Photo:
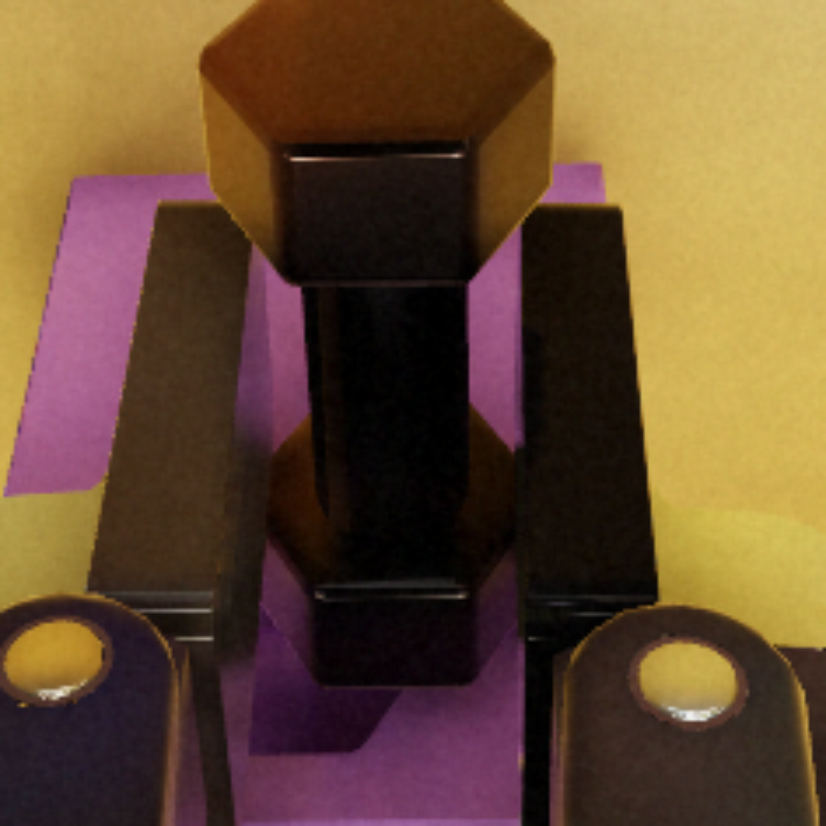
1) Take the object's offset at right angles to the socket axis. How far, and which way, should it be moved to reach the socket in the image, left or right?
9.5 mm left
